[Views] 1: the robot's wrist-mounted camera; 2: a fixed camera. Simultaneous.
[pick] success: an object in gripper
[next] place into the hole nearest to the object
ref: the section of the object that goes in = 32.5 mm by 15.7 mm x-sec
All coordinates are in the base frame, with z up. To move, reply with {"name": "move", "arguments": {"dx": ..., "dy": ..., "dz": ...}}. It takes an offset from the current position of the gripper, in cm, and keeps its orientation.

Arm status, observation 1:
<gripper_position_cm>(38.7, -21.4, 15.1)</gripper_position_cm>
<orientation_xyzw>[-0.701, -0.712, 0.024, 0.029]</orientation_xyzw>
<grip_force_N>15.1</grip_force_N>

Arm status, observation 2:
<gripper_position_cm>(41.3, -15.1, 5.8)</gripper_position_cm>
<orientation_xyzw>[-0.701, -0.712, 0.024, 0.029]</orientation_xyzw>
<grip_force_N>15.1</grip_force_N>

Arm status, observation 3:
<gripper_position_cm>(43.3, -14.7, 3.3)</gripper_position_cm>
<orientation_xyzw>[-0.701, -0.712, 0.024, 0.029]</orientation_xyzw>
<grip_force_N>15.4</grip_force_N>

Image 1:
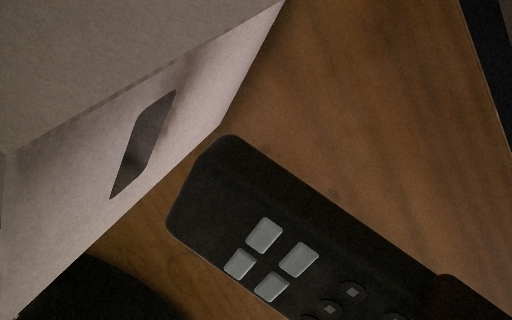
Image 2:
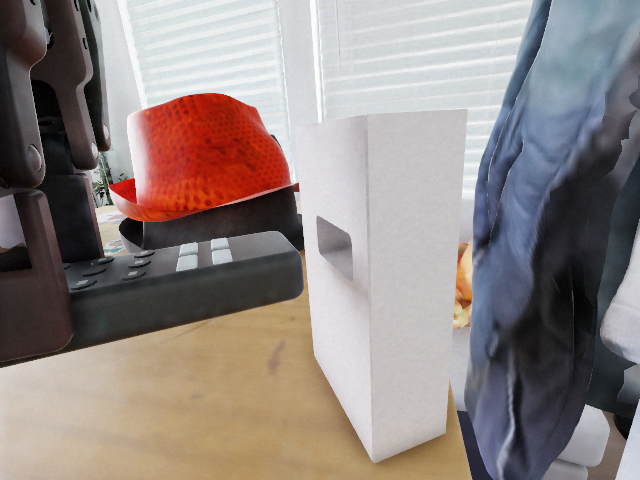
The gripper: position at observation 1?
(38.7, -21.4, 15.1)
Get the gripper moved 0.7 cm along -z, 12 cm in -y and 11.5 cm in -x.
{"name": "move", "arguments": {"dx": -11.5, "dy": -12.0, "dz": -0.7}}
